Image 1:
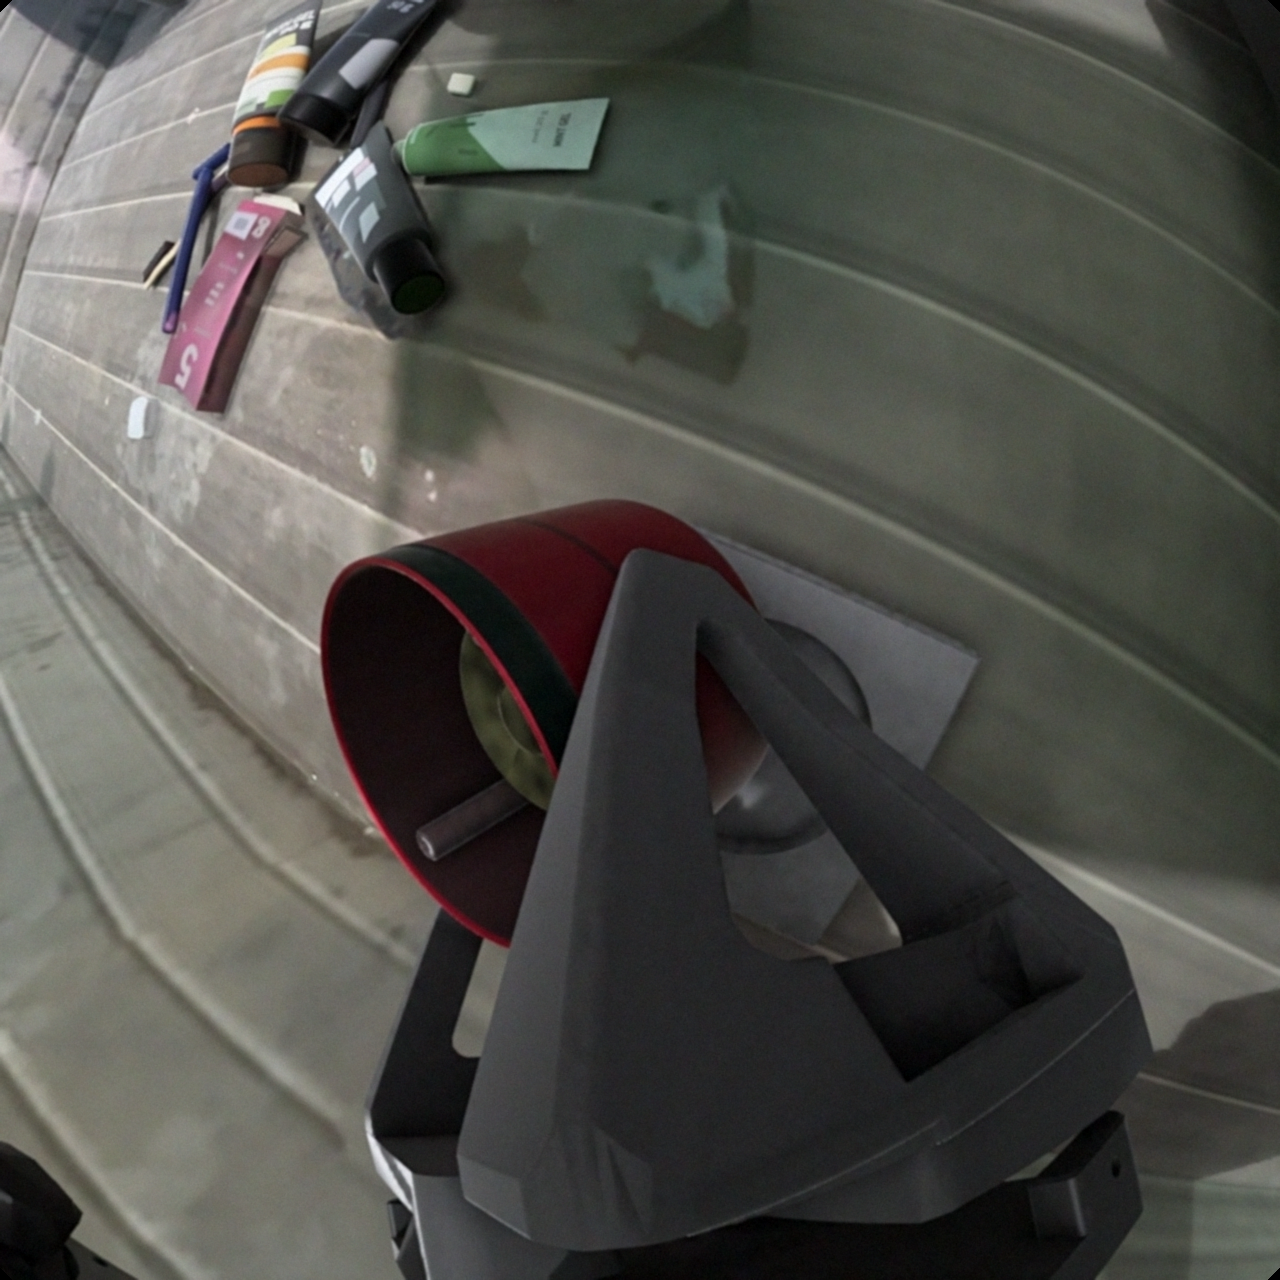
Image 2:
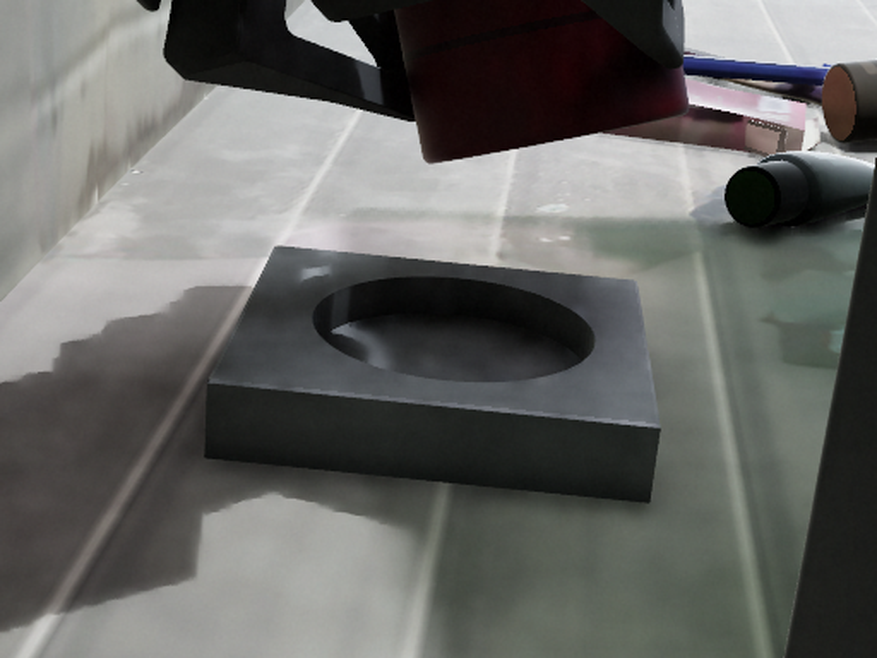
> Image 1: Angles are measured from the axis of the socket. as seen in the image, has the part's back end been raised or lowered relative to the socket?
it's been lowered.
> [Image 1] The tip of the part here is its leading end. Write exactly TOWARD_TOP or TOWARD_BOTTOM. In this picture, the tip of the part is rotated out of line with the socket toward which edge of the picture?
TOWARD_TOP
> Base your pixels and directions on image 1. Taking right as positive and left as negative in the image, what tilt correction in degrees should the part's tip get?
-19°
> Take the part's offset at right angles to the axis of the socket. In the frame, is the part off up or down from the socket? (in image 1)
up
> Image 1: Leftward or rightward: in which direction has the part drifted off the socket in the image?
Leftward
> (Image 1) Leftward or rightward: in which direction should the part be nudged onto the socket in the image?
Rightward
